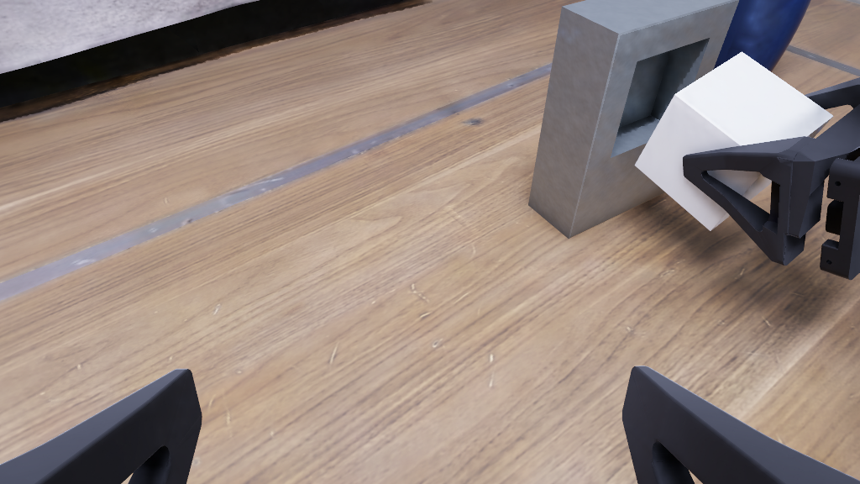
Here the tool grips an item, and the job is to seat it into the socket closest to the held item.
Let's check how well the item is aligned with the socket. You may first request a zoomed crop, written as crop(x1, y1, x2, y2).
crop(520, 0, 790, 270)
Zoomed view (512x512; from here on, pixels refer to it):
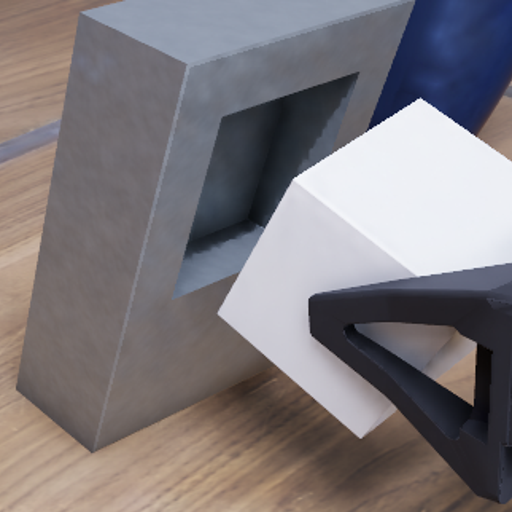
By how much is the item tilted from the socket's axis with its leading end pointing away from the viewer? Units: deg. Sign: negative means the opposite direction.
-12.4
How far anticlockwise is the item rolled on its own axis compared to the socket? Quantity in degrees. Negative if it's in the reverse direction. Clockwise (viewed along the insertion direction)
7.8
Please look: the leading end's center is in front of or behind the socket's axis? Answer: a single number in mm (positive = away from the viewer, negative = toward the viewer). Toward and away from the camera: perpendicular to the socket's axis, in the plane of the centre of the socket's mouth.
-5
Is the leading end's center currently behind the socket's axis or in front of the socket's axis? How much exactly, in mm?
5 mm in front
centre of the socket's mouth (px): (263, 188)
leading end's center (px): (313, 210)
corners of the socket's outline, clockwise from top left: (222, 116), (360, 71), (297, 247), (171, 300)
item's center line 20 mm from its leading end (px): (360, 247)
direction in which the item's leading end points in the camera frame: [-0.60, -0.70, 0.38]
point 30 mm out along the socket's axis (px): (332, 226)
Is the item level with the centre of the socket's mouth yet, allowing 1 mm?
no
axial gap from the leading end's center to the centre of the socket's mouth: 24 mm
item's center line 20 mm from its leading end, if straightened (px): (363, 237)
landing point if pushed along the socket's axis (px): (259, 181)
